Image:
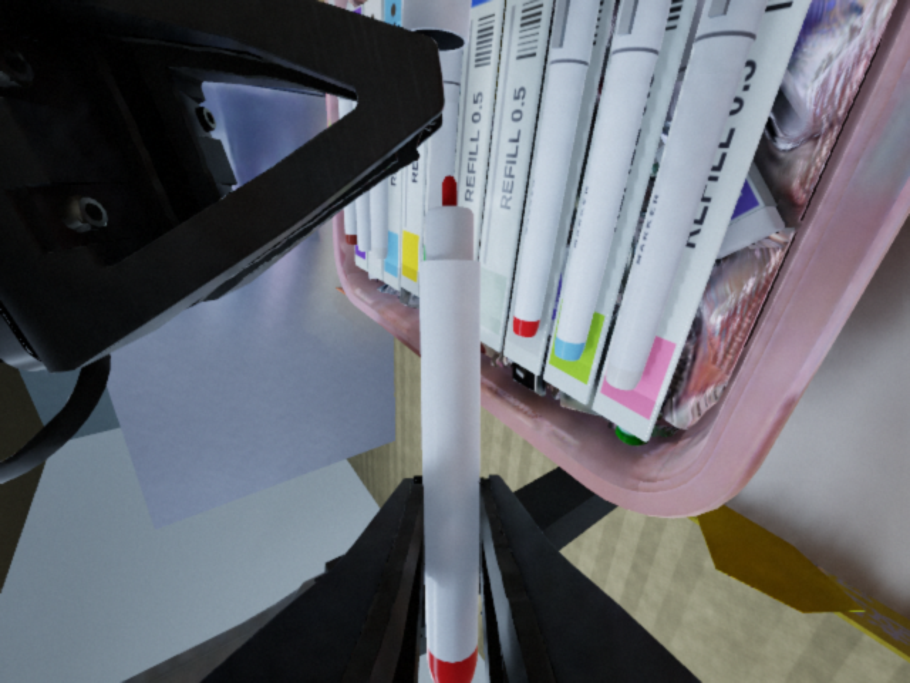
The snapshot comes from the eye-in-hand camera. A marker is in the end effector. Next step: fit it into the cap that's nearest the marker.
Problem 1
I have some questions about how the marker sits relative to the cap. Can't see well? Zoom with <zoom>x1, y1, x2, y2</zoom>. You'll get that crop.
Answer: <zoom>190, 0, 610, 420</zoom>
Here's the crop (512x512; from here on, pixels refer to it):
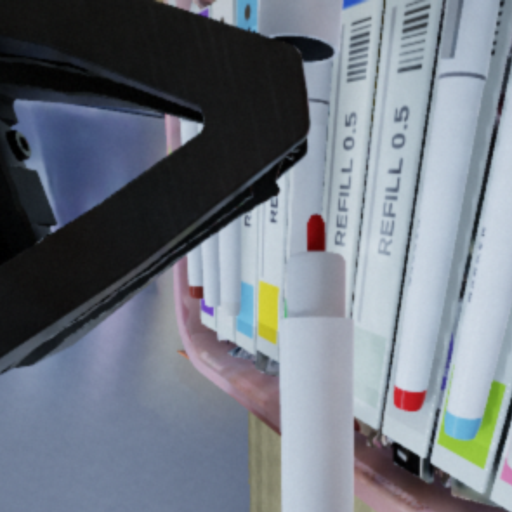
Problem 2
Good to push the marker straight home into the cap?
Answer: Not yet. Swing the marker's rear end 3.0° left and 15.0° farther from the camera, pivoting on its leading end. Shift the marker 4 mm left and 4 mm farther from the camera. Then guide it straight in.
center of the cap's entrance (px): (298, 49)
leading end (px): (316, 214)
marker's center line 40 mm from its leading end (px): (317, 443)
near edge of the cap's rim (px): (298, 35)
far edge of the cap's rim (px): (299, 61)
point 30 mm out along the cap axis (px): (291, 247)
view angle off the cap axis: 73.8°
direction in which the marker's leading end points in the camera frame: [0.00, -0.99, -0.12]
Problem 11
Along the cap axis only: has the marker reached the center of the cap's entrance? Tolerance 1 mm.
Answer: no
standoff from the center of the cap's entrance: 24 mm
